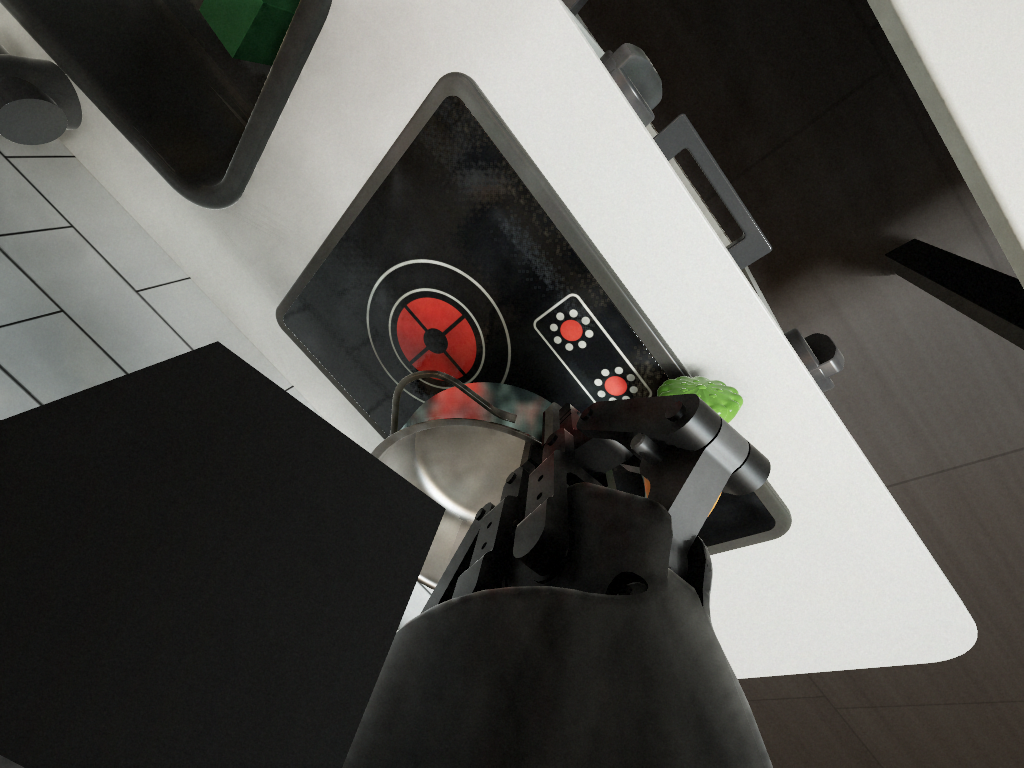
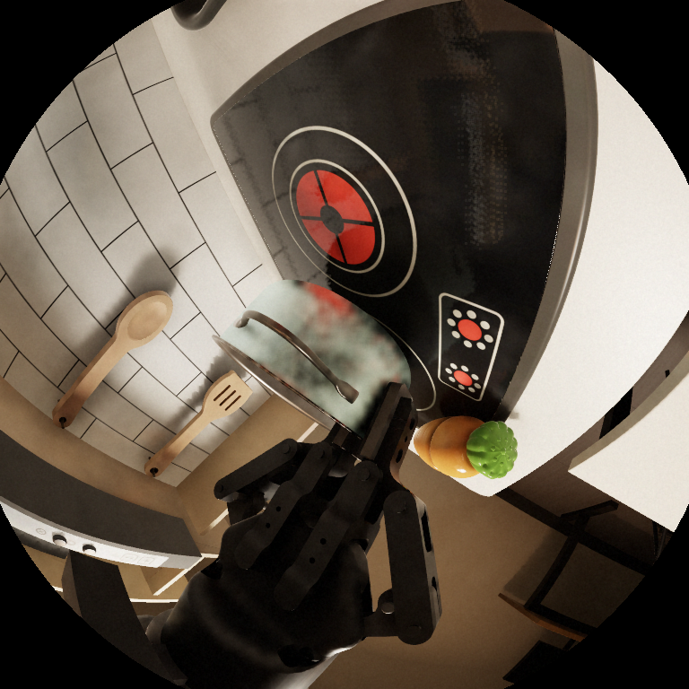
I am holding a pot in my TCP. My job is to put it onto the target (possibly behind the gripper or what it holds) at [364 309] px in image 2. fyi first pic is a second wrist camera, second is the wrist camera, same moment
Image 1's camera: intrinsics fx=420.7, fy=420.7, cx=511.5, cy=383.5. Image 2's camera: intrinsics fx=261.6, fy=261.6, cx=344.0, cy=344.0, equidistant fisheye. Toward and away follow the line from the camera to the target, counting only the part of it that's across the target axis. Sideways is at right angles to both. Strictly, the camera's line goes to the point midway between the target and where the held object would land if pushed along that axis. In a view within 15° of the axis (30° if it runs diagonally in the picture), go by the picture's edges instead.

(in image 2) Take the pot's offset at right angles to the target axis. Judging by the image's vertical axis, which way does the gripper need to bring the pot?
Up
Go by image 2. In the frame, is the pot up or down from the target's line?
It's down from the line in the frame.
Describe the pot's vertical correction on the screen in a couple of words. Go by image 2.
Move it up
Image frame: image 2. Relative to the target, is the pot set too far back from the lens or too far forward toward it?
Too far back from the lens, 23 mm.
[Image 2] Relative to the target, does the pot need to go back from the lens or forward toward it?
Forward toward the lens, 23 mm.
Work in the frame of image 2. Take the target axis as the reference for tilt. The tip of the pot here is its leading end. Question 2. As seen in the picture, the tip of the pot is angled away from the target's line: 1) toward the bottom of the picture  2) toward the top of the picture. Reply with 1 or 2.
2
